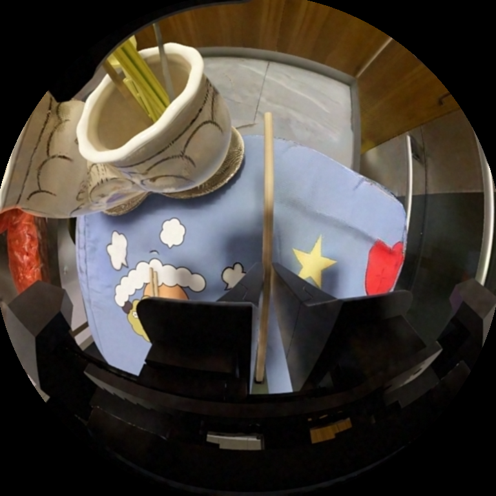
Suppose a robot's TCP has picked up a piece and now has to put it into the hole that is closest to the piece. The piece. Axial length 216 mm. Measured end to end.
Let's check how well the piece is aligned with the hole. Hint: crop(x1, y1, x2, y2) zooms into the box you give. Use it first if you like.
crop(220, 330, 320, 430)
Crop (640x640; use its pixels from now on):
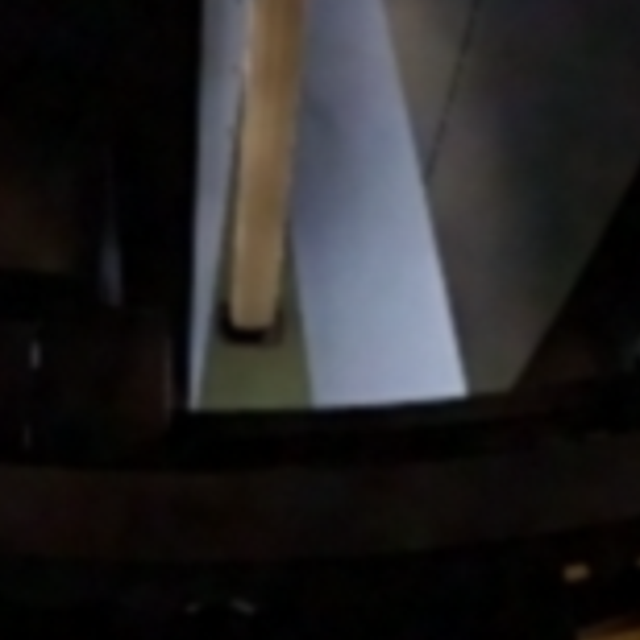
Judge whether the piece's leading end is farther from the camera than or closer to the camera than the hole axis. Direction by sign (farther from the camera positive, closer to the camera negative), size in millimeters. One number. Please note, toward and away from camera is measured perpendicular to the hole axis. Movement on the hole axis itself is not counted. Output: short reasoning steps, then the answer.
Leading end at (252, 314), hole at (249, 322)
Gap along the axis ≈ 1.5 mm
Pushed straight in, it lands at (250, 319)
Its miss has a component of 3.3 px farther from the camera
Scale that way ≈ 4.55 px/mm
Offset = 3.3 / 4.55 = 0.7 mm
Answer: 0.7
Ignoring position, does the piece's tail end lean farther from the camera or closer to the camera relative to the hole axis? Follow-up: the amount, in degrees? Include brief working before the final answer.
Leading end at (252, 314)
50 mm back along its center line: (268, 126)
If it were straight, that would be at (308, 91)
The difference has a component of 37.8 px closer to the camera
At about 4.72 px/mm, that's 37.8 / 4.72 = 8.0 mm
Its tail end leans asin(8.0 / 50) = 9° that way, so its leading end points farther from the camera
Answer: 9° closer
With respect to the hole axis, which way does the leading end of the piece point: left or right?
Right
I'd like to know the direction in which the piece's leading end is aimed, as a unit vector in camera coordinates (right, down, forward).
[0.00, 0.96, 0.29]
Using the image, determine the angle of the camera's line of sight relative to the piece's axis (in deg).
30
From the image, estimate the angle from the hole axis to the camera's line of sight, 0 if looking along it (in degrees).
39
